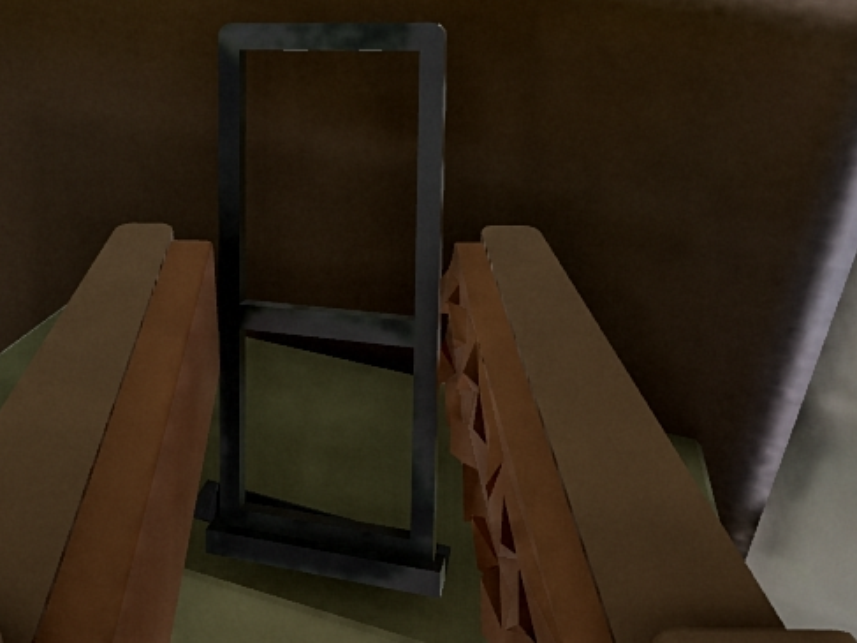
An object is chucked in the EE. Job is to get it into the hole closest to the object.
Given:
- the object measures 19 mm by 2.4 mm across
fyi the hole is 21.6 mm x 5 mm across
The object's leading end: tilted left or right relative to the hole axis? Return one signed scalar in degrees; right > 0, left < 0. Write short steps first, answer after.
Leading end at (322, 565)
30 mm back along its center line: (325, 189)
If it were straight, that would be at (361, 208)
The difference has a component of 38.1 px left
At about 13.73 px/mm, that's 38.1 / 13.73 = 2.8 mm
Its back end leans asin(2.8 / 30) = 5° that way, so its leading end points right
So: 5
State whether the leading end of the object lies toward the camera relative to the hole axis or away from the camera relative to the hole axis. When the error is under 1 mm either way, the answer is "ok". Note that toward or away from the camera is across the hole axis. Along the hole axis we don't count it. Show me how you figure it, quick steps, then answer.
Leading end at (322, 565), hole at (316, 531)
Gap along the axis ≈ 4.7 mm
Pushed straight in, it lands at (317, 614)
Its miss has a component of 82.2 px toward the camera
Scale that way ≈ 8.67 px/mm
Offset = 82.2 / 8.67 = 9.5 mm
So: Toward
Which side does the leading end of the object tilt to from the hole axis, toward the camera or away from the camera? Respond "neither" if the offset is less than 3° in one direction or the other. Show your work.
If it were straight, the object would be seen about 49° from end-on
It's seen about 58° from end-on
Its back end leans 58 - 49 = 9° away from the camera, so its leading end points toward the camera
So: Toward
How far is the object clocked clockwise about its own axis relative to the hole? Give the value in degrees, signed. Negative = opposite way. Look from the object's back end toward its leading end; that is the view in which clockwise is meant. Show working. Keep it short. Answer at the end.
Across its leading end, its midline runs from (211, 544) to (442, 588)
Matched to the hole, that would run from (210, 546) to (442, 587)
So it's rolled about 1° clockwise
So: 1
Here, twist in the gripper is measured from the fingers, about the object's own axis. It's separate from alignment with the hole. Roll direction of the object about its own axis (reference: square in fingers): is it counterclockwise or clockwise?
Clockwise
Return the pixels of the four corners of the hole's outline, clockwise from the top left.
(217, 484), (438, 545), (429, 584), (196, 516)
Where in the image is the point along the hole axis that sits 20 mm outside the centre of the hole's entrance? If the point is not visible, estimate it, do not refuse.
(337, 332)
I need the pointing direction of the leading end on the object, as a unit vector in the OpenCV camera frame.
[-0.01, 1.00, 0.09]
